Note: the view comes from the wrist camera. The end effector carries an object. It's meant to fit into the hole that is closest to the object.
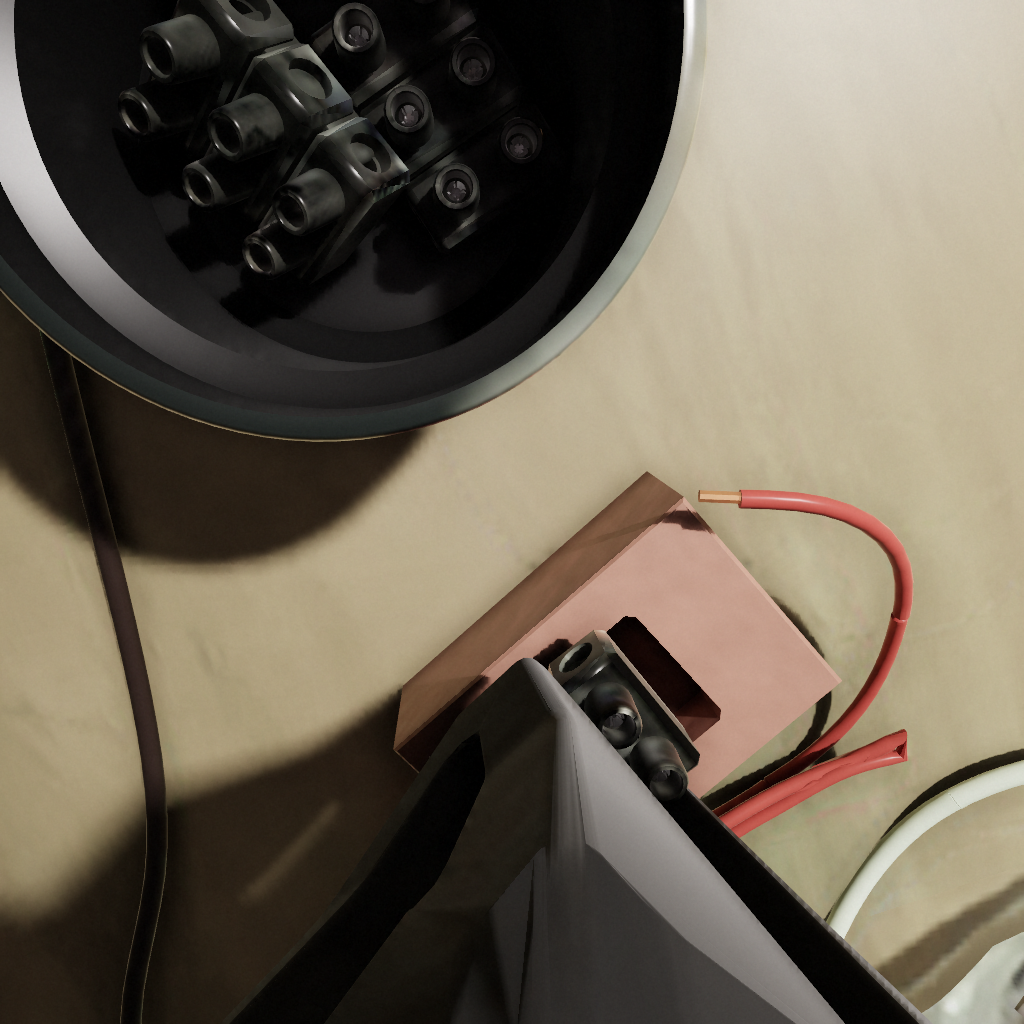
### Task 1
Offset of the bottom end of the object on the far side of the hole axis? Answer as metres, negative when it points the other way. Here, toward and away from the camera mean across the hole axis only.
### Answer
-0.0047

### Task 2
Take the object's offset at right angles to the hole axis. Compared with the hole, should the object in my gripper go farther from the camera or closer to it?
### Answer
It should go farther from the camera.

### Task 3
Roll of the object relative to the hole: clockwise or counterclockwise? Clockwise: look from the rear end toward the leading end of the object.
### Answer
clockwise

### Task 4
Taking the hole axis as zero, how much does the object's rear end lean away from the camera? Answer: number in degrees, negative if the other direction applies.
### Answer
0

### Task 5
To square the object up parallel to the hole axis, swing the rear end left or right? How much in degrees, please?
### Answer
left, 1 deg

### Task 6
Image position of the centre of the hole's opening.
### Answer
(596, 734)

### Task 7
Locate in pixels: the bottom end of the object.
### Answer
(555, 741)

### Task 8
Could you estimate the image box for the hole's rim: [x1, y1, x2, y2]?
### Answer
[464, 611, 725, 849]

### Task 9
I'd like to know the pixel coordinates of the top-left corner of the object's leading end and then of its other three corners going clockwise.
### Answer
(423, 756), (598, 622), (684, 727), (515, 854)

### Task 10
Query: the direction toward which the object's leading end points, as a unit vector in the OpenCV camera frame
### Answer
[-0.08, -0.22, 0.97]

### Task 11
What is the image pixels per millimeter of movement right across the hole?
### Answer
6.5

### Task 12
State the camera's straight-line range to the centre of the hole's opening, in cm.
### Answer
12.6 cm

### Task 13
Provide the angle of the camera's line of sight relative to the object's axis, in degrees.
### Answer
30 deg

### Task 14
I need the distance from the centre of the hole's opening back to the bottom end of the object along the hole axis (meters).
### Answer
0.0069 m

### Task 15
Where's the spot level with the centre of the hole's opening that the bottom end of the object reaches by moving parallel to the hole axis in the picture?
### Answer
(549, 719)
